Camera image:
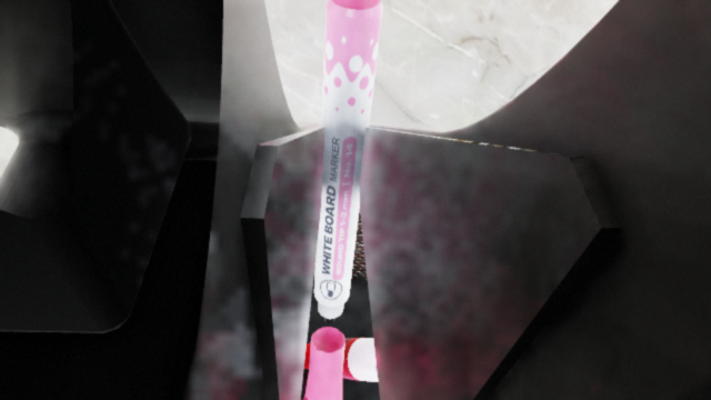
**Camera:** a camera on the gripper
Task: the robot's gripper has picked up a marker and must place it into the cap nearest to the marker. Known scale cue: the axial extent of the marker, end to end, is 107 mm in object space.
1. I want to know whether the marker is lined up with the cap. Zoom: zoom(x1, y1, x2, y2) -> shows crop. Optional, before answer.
zoom(240, 240, 400, 400)
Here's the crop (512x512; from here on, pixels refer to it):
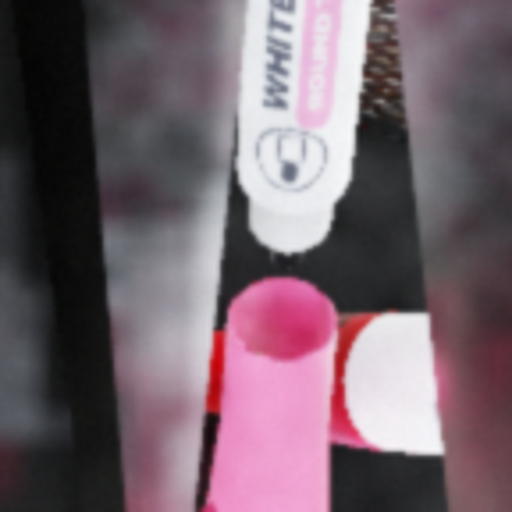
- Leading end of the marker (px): (285, 268)
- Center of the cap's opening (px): (282, 318)
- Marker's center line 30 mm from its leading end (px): (302, 57)
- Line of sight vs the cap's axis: 41 deg
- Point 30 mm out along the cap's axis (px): (301, 80)
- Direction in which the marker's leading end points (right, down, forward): [-0.08, 0.73, 0.68]
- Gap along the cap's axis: 7 mm
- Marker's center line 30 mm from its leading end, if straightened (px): (305, 17)
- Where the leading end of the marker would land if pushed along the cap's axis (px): (282, 317)
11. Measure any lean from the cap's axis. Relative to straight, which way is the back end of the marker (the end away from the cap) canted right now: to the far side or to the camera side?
Camera side
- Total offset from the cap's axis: 0 mm
